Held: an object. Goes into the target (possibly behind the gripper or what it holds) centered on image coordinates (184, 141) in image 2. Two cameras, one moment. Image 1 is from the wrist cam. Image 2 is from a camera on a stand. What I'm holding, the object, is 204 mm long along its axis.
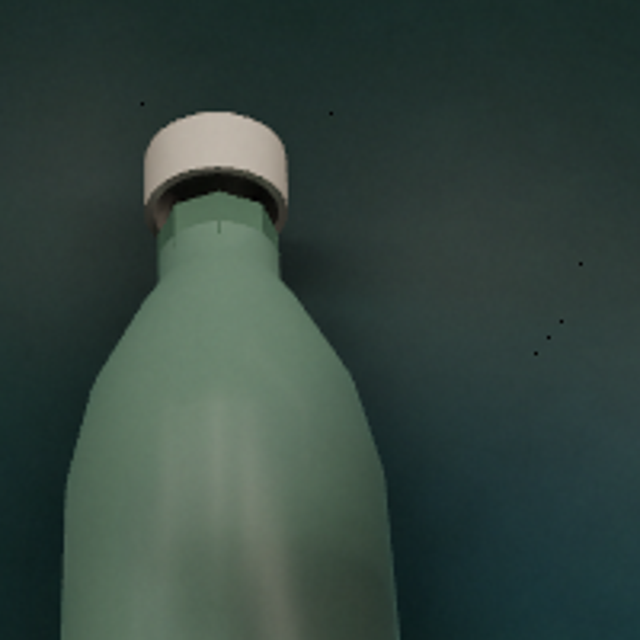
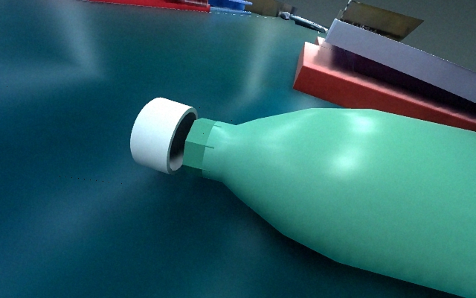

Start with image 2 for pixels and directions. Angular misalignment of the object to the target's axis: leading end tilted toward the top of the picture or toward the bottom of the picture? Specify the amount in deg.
Down, 3.8 degrees

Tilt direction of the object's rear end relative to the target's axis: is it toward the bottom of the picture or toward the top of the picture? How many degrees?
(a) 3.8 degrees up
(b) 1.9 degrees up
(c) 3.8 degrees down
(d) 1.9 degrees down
a

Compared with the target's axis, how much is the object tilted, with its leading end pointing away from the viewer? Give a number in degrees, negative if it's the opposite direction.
2.7

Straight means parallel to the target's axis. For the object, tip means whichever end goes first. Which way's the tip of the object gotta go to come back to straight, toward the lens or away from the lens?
Toward
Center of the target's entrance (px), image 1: (216, 214)
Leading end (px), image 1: (217, 233)
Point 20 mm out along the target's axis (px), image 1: (217, 293)
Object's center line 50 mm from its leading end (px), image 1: (223, 432)
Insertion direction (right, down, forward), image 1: [-0.01, -0.92, 0.39]
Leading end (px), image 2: (194, 145)
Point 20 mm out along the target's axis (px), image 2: (227, 155)
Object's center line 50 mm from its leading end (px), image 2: (307, 172)
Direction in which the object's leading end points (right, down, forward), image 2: [-0.97, -0.24, 0.06]
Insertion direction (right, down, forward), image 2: [-0.95, -0.30, 0.02]
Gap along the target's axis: 4.7 mm
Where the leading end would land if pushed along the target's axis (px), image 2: (184, 141)
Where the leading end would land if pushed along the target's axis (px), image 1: (217, 215)
